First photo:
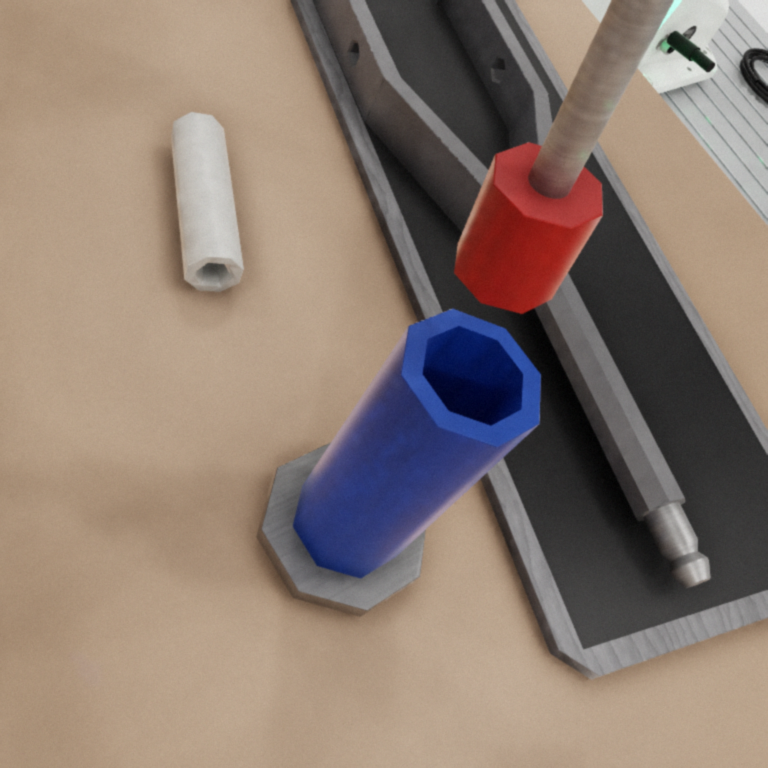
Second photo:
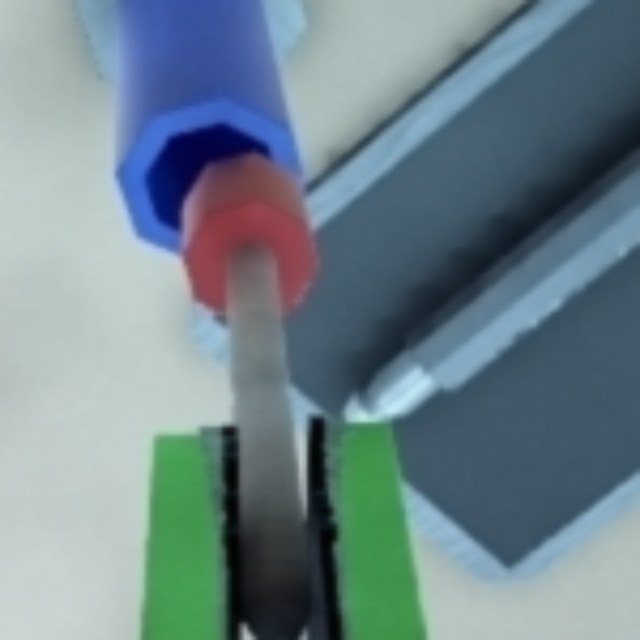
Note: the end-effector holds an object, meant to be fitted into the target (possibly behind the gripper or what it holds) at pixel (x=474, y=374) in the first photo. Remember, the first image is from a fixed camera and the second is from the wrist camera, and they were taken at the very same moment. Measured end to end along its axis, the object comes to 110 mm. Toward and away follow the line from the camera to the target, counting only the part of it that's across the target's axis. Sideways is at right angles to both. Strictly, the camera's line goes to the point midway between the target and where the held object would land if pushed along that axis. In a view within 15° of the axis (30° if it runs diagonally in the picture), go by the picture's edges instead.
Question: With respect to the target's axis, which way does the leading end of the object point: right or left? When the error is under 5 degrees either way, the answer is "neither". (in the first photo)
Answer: Right
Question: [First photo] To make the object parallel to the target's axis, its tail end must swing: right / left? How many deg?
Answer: 7 degrees right
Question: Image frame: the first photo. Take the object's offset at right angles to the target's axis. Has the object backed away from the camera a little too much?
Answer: Yes
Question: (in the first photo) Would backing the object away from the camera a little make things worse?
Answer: Yes
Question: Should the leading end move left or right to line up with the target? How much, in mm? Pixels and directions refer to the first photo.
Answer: 7.7 mm right
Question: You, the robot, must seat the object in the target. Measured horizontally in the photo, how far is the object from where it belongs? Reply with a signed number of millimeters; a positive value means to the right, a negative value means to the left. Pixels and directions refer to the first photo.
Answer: -7.7 mm
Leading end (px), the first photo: (503, 272)
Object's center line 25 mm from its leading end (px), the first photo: (559, 163)
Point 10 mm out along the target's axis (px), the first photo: (498, 346)
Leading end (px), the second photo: (246, 210)
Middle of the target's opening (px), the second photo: (212, 184)
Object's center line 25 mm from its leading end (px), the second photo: (251, 274)
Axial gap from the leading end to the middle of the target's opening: 22.6 mm
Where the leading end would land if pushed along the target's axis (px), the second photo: (236, 145)
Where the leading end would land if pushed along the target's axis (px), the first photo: (450, 342)
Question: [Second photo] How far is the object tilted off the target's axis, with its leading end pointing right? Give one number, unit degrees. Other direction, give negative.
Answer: 2
